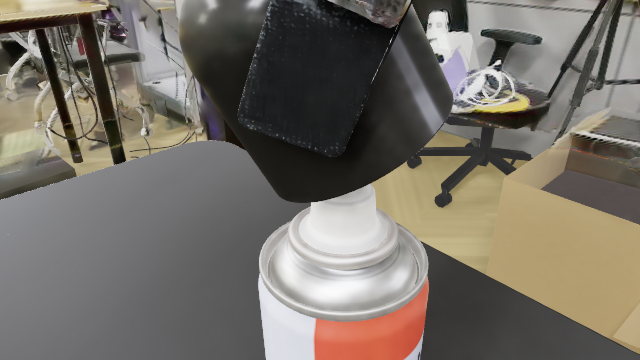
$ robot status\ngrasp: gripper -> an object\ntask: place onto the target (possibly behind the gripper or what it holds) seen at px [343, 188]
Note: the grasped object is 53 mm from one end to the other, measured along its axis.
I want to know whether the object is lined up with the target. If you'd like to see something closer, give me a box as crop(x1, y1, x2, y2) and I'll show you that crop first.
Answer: crop(210, 0, 540, 330)
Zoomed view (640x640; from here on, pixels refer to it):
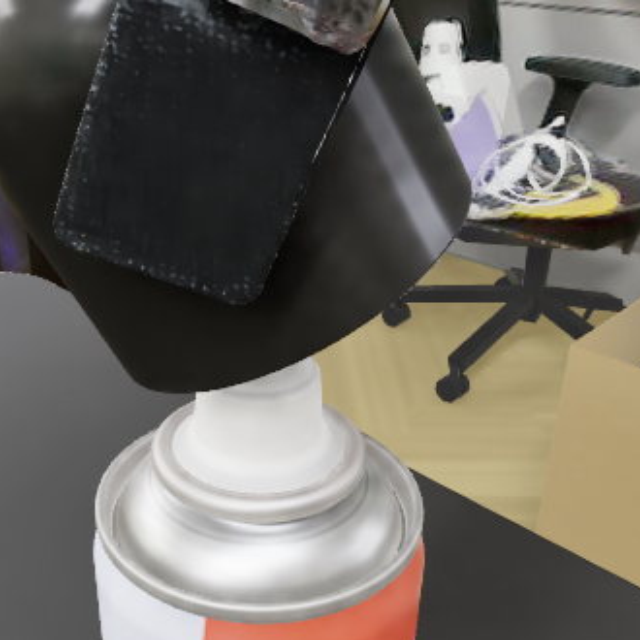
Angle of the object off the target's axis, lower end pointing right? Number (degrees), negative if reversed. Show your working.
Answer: Lower end at (286, 265)
10 mm back along its center line: (251, 204)
If it were straight, that would be at (288, 193)
The difference has a component of 36.7 px left
At about 7.67 px/mm, that's 36.7 / 7.67 = 4.8 mm
Its rear end leans asin(4.8 / 10) = 29° that way, so its lower end points right
=> 29
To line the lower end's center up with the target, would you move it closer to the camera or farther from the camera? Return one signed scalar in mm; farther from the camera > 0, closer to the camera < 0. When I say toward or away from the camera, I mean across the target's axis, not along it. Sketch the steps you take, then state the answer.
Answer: Lower end at (286, 265), target at (258, 365)
Gap along the axis ≈ 15.2 mm
Pushed straight on, it lands at (284, 362)
Its miss has a component of 2.8 px farther from the camera
Scale that way ≈ 3.37 px/mm
Offset = 2.8 / 3.37 = 0.8 mm
=> -0.8
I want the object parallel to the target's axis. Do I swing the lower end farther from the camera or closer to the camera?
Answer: closer
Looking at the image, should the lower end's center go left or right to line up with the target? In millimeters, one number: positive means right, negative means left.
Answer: -3.8
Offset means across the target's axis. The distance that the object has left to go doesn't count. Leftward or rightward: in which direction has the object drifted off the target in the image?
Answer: Rightward
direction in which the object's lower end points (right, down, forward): [0.50, 0.76, 0.42]
